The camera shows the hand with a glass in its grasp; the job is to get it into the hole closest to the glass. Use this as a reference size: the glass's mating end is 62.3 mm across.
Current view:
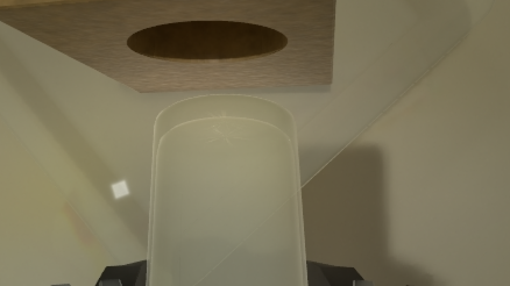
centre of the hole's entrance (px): [207, 45]
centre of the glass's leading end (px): [224, 119]
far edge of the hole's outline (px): [208, 63]
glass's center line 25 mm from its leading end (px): [225, 174]
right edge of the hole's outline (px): [287, 44]
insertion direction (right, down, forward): [0.00, -0.98, 0.21]
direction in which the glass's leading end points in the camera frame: [0.01, -0.90, 0.44]
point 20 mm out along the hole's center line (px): [207, 92]
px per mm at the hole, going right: 2.4
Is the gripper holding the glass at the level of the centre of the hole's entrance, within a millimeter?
no
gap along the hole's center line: 28 mm
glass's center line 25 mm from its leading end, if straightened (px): [225, 176]
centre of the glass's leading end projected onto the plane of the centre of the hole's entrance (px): [223, 57]
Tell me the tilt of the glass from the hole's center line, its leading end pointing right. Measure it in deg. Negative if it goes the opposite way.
0
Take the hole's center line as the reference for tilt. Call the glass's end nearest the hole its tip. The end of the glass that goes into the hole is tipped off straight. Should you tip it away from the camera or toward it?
toward
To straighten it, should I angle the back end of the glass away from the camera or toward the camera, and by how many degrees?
Away from the camera, 14 degrees
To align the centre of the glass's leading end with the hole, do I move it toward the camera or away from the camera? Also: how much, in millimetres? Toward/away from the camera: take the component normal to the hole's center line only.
23 mm toward
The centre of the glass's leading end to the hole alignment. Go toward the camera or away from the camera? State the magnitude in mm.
23 mm toward
